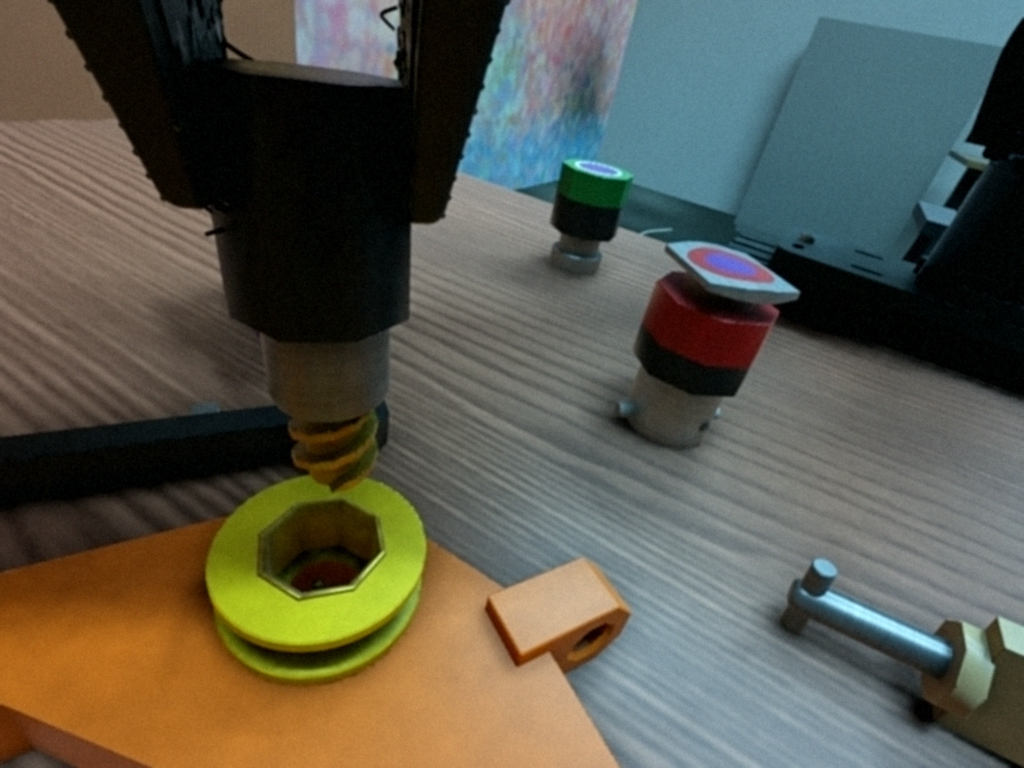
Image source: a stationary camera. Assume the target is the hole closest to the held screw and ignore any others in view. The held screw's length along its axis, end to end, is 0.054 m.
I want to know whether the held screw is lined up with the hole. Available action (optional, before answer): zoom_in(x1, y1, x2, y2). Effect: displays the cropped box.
zoom_in(60, 190, 580, 710)
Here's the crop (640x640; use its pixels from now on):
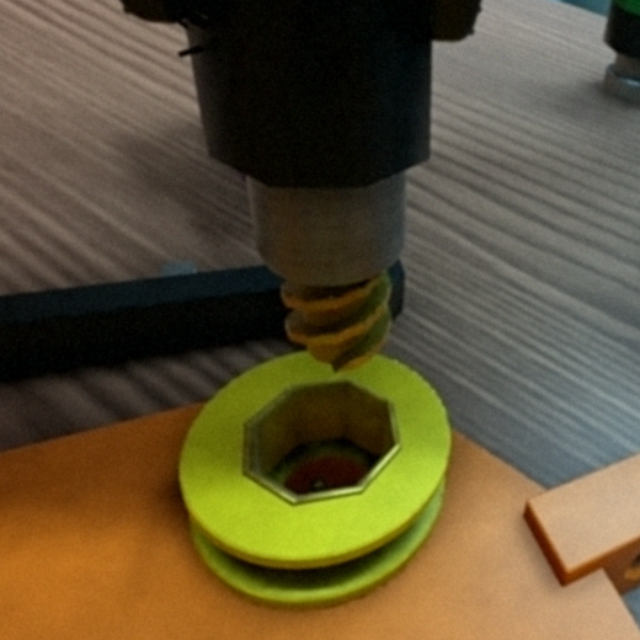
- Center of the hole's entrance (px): (323, 434)
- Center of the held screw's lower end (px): (341, 344)
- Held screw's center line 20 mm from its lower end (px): (331, 206)
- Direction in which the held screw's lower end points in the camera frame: [-0.12, 0.84, 0.53]
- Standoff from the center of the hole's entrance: 0.0145 m
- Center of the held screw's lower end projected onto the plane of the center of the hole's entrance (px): (341, 420)
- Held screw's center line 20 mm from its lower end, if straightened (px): (340, 210)
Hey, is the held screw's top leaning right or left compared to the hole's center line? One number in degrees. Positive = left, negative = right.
3
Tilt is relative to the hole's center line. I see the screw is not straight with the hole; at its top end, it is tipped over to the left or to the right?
It is tipped to the left.
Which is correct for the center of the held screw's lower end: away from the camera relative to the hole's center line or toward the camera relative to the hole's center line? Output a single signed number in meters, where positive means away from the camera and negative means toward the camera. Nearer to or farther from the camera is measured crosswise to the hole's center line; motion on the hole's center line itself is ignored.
0.0020
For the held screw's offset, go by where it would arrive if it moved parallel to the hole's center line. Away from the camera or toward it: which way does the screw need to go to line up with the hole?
toward
